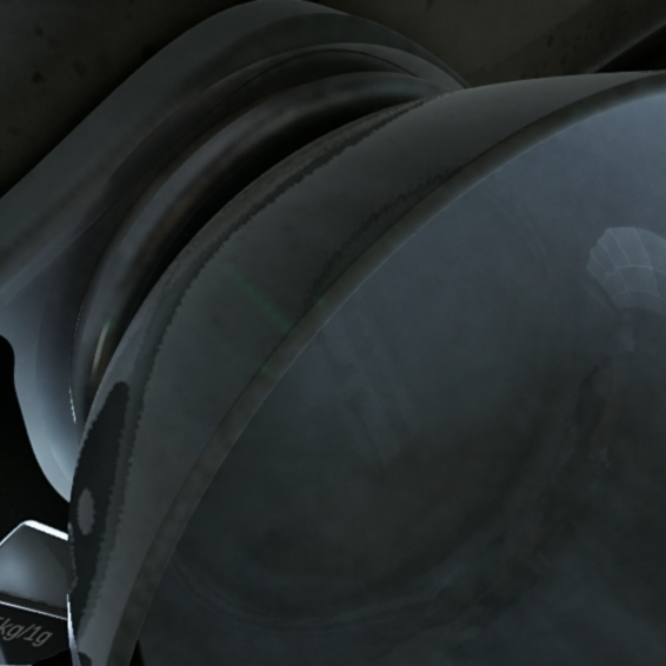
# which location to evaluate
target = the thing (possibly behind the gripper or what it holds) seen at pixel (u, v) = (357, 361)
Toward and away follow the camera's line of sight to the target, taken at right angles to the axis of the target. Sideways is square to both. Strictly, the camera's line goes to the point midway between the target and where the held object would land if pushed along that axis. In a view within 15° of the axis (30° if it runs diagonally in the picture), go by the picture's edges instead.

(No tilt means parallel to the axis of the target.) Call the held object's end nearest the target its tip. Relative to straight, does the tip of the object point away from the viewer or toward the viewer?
away
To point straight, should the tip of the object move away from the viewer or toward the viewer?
toward
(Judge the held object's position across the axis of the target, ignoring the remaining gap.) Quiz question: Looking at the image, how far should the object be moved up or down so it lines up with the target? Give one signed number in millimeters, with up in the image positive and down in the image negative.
+8 mm
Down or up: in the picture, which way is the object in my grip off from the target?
down
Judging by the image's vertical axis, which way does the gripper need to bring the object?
Up
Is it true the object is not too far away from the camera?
No
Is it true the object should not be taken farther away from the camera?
Yes
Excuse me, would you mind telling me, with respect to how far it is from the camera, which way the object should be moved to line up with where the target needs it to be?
Nearer the camera
